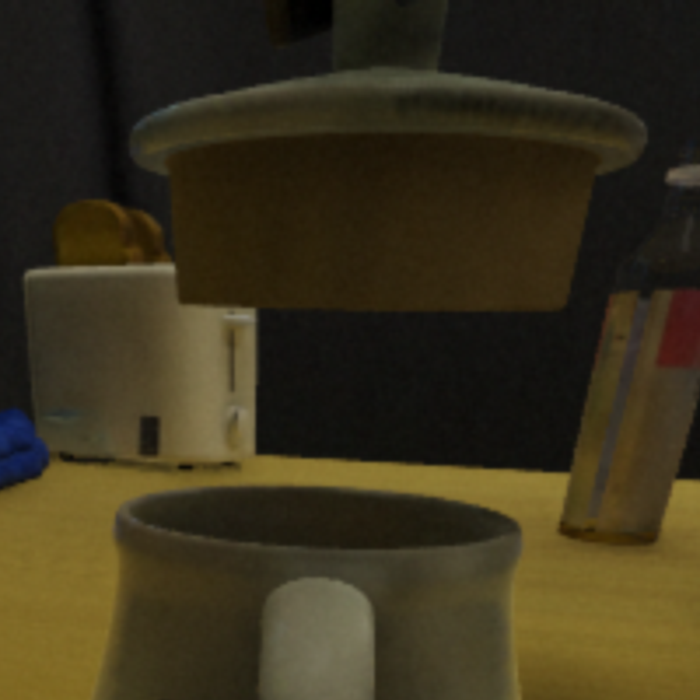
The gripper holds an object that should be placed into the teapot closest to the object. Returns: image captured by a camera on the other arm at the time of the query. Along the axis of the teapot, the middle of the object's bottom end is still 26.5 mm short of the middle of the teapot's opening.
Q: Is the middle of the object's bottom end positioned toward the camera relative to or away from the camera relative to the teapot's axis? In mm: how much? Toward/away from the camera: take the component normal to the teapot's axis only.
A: Can't tell exactly from this view: somewhere between 2 mm toward and 13 mm away. A closer look or another angle would help.

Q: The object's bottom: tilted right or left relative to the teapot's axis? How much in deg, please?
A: 1 degree right

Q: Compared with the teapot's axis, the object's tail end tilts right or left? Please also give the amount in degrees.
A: 1 degree left

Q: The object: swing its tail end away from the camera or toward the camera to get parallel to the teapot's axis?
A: Away

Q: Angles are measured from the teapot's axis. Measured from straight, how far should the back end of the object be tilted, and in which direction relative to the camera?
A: 4°, away from the camera
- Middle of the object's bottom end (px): [367, 306]
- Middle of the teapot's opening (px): [317, 511]
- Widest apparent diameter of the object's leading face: 387 px
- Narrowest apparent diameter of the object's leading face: 6 px
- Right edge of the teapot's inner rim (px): [507, 520]
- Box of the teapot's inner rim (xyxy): [129, 486, 508, 549]
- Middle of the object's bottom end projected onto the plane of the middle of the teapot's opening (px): [349, 511]
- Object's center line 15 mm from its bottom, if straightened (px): [379, 164]
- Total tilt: 4 degrees
